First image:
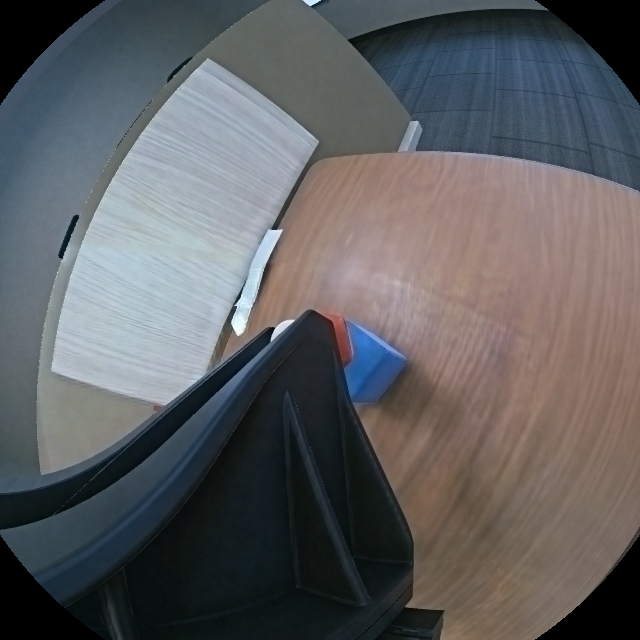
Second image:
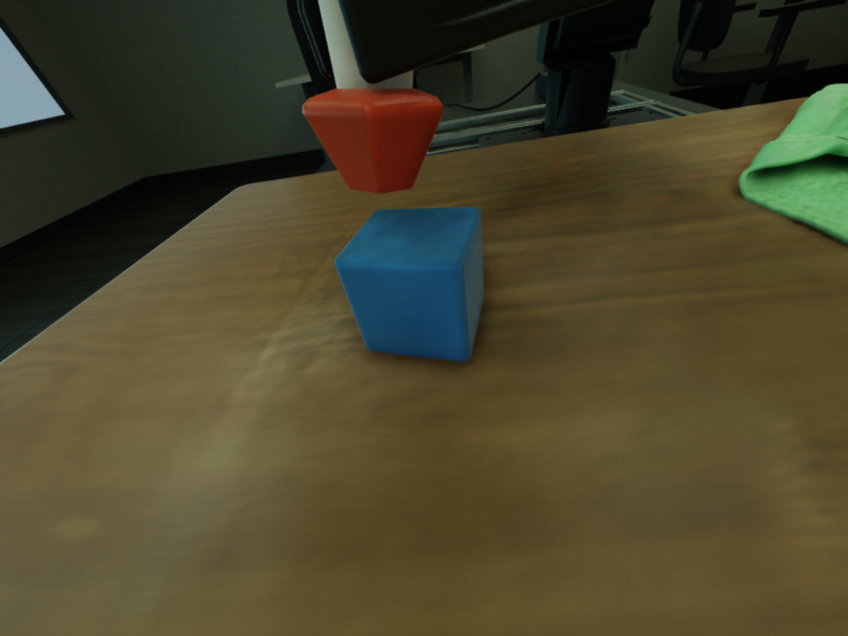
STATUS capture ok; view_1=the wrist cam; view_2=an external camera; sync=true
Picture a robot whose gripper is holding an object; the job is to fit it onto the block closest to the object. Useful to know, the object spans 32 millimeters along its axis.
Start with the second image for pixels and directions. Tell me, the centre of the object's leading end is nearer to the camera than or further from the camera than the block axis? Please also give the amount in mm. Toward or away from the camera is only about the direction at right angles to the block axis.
Further, 1.7 mm
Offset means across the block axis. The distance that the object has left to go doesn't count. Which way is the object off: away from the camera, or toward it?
away
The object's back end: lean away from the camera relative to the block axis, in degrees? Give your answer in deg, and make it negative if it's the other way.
4
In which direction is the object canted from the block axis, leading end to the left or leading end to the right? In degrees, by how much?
Left, 9°
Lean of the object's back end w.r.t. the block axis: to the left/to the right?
Right
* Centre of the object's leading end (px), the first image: (338, 347)
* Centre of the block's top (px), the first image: (345, 360)
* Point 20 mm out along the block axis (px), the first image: (320, 352)
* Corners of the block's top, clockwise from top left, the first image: (344, 316), (388, 350), (346, 406), (309, 367)
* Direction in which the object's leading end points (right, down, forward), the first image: [0.56, 0.10, 0.82]
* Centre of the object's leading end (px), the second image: (382, 185)
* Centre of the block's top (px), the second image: (409, 230)
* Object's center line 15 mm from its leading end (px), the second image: (376, 105)
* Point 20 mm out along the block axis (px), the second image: (392, 139)
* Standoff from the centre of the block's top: 11.1 mm
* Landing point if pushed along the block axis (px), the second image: (392, 231)
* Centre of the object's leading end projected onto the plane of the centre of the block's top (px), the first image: (351, 351)
